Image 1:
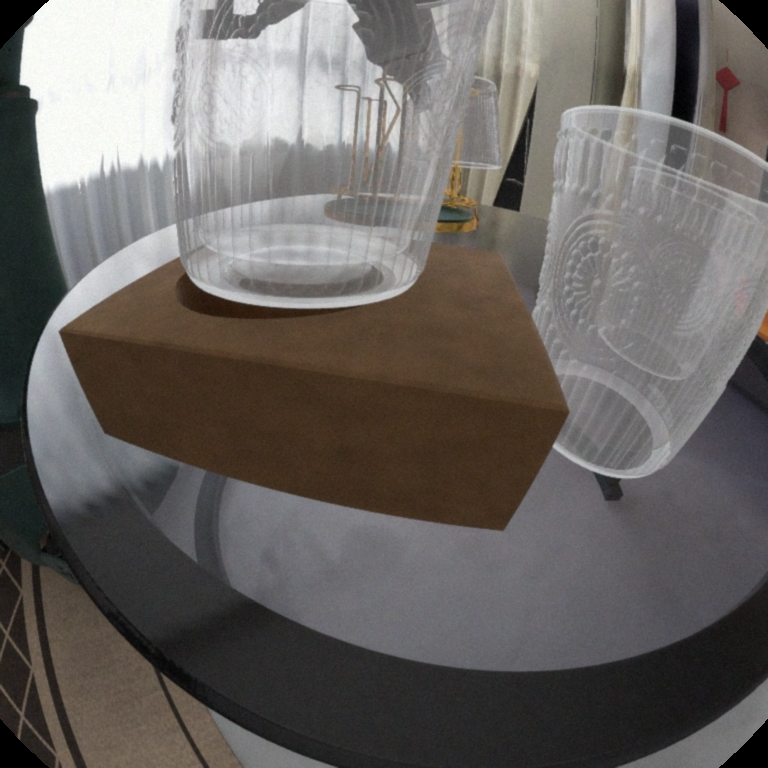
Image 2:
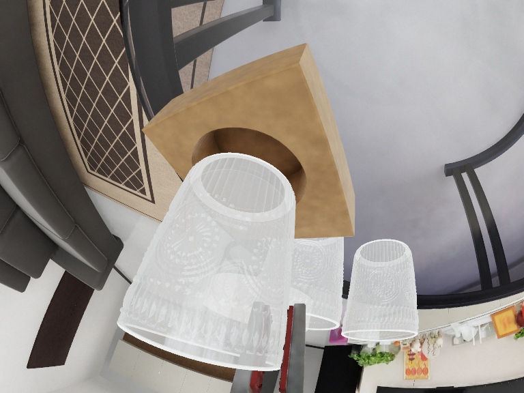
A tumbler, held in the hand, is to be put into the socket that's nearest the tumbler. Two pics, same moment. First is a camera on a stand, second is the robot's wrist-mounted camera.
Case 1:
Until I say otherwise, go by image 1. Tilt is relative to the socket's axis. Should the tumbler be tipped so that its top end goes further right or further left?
left
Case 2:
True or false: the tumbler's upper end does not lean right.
false
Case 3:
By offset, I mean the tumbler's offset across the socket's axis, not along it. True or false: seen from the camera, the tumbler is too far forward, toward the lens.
True
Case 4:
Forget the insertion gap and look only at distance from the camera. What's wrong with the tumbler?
Too close to the camera.
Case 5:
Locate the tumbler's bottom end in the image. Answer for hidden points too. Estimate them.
(302, 268)
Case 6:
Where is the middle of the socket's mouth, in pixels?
(290, 267)
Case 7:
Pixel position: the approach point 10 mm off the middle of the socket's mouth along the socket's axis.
(289, 236)
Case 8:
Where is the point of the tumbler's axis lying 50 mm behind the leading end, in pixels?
(319, 93)
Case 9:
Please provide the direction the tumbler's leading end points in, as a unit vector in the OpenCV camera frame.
[-0.14, 0.81, 0.57]
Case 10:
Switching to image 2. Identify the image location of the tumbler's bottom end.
(242, 188)
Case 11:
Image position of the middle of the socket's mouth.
(246, 177)
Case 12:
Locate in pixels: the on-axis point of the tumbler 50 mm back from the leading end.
(220, 263)
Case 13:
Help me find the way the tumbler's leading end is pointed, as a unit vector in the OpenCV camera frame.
[0.18, -0.79, 0.58]
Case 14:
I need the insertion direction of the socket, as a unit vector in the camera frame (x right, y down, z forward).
[0.25, -0.75, 0.61]
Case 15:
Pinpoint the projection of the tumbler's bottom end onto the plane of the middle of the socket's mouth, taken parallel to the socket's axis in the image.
(243, 186)
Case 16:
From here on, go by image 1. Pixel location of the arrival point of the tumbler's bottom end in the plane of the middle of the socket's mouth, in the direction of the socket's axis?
(302, 275)
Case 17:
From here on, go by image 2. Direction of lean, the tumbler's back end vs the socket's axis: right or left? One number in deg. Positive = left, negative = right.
-5
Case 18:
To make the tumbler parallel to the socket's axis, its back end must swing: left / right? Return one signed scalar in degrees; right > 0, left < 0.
-5
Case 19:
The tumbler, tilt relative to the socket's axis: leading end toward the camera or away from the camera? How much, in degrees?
Toward, 1°
